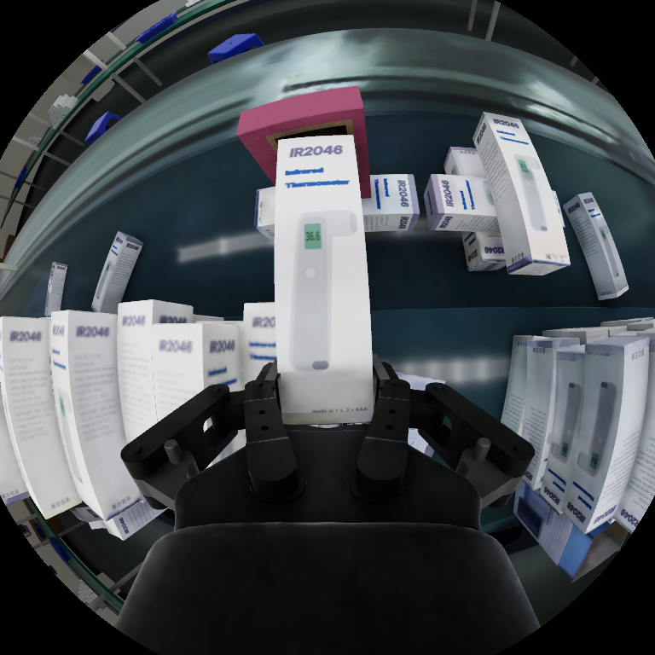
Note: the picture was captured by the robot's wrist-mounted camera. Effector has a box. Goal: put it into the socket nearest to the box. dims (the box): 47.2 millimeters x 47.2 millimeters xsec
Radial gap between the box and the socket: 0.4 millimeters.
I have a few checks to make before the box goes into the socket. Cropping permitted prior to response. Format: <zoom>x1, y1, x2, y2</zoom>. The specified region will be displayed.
<zoom>130, 30, 530, 430</zoom>
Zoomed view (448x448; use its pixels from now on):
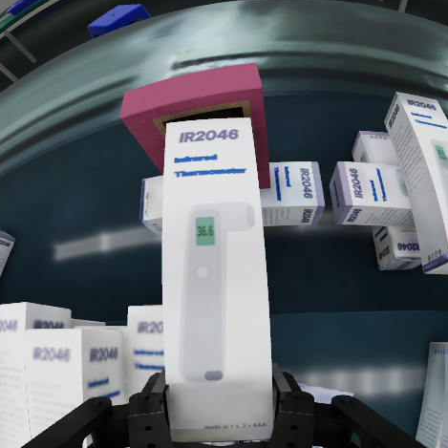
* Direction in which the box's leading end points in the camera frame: [-0.04, -1.00, 0.03]
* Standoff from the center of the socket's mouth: 0.69 cm
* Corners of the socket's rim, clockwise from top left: (161, 122), (241, 106), (250, 152), (185, 163)
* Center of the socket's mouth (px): (209, 137)
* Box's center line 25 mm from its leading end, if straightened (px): (212, 173)
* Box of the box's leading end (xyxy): [166, 116, 250, 165]

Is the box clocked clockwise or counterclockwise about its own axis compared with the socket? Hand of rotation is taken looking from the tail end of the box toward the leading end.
Clockwise

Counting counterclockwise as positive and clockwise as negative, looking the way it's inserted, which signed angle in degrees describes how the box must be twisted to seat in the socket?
9°
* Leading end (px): (210, 142)
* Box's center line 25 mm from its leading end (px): (211, 173)

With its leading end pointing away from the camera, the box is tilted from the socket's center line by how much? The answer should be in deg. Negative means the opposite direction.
0
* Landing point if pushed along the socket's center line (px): (210, 135)

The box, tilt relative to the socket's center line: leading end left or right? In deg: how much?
1° right
